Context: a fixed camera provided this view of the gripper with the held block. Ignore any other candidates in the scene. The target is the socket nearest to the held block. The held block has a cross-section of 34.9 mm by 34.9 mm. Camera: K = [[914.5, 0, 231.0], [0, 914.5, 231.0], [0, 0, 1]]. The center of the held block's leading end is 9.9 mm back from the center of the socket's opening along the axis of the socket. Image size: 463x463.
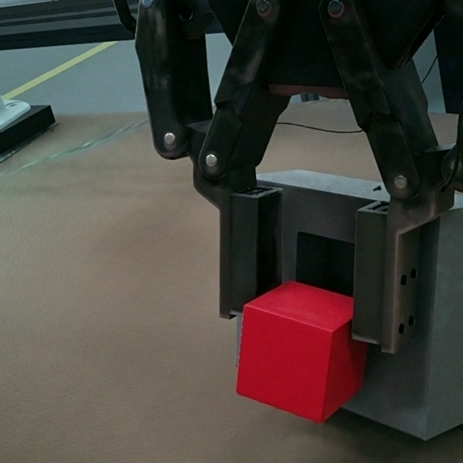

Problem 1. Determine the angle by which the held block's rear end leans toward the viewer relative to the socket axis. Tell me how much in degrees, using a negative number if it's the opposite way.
14

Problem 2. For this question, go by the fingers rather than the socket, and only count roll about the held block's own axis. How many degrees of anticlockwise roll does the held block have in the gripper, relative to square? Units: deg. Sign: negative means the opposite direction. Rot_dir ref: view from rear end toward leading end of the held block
-6

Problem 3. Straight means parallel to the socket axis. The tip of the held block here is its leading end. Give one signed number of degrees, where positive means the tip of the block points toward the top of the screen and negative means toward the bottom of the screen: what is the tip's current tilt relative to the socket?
9

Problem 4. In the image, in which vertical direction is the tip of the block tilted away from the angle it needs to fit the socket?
Up

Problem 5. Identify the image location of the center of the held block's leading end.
(325,333)

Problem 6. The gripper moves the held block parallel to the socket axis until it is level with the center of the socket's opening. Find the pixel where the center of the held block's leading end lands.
(342,328)

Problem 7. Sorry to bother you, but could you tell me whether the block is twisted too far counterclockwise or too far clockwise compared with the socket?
Clockwise

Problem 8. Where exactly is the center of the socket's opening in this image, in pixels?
(331,286)

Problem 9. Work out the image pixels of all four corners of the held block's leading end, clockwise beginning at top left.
(289,278), (374,302), (362,389), (280,362)
